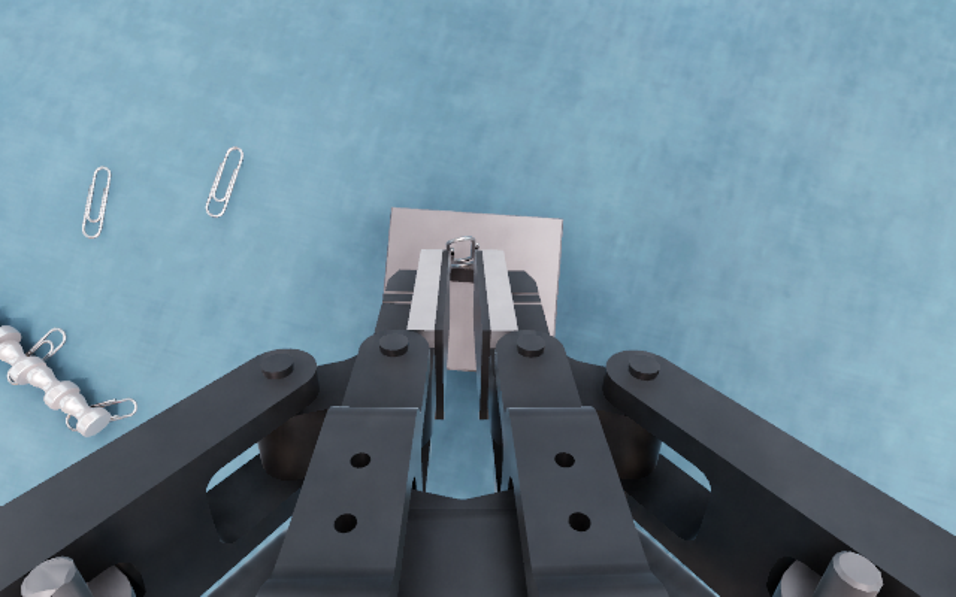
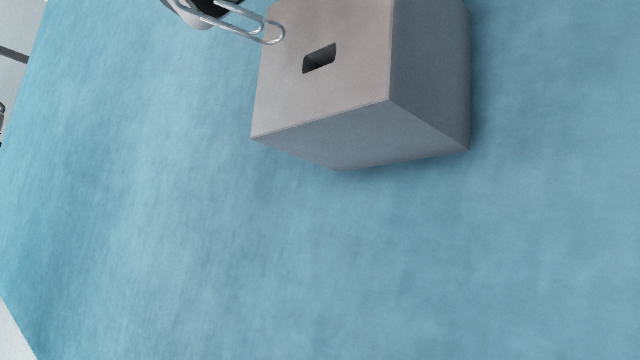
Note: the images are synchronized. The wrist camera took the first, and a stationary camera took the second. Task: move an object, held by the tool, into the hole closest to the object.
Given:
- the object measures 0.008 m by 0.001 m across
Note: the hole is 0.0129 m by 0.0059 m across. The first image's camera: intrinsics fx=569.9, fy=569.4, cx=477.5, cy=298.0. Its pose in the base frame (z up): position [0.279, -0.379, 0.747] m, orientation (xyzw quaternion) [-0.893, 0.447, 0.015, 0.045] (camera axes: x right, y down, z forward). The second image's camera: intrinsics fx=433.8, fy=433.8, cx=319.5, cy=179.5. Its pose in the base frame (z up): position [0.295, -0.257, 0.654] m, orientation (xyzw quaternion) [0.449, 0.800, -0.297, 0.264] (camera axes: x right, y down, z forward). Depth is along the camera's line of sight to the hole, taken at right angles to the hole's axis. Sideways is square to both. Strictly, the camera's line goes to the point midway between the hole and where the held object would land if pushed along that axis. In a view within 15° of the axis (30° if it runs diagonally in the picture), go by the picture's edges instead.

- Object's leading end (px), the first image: (462, 266)
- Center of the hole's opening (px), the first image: (464, 272)
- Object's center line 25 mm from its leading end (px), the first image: (462, 242)
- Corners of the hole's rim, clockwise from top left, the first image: (443, 260), (487, 264), (485, 284), (442, 280)
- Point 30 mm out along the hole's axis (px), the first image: (453, 258)
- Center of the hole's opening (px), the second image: (318, 58)
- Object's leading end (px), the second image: (282, 38)
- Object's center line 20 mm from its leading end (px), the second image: (210, 8)
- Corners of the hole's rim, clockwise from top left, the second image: (303, 56), (337, 41), (335, 61), (301, 75)
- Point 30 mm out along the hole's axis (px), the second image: (226, 1)
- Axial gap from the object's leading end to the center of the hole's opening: 1.27 cm
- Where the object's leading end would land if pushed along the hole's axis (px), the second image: (317, 60)
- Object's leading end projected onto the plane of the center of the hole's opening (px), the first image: (466, 271)

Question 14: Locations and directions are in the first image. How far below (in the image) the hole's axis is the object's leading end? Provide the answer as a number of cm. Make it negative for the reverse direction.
-0.03

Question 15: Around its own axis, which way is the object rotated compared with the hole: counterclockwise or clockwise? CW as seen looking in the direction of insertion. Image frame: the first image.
Counterclockwise

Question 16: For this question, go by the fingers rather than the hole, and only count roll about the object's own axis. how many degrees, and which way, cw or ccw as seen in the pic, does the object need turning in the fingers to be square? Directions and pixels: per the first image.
11° cw

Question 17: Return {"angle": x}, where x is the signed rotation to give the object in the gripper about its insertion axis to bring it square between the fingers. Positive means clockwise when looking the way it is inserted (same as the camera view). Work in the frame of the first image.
{"angle": 11}

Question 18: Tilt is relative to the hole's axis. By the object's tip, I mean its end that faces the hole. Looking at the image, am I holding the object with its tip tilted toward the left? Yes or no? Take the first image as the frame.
Yes

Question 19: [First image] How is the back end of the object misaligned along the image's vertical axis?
Tilted up

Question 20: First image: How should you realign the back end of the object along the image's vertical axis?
Tilt it down
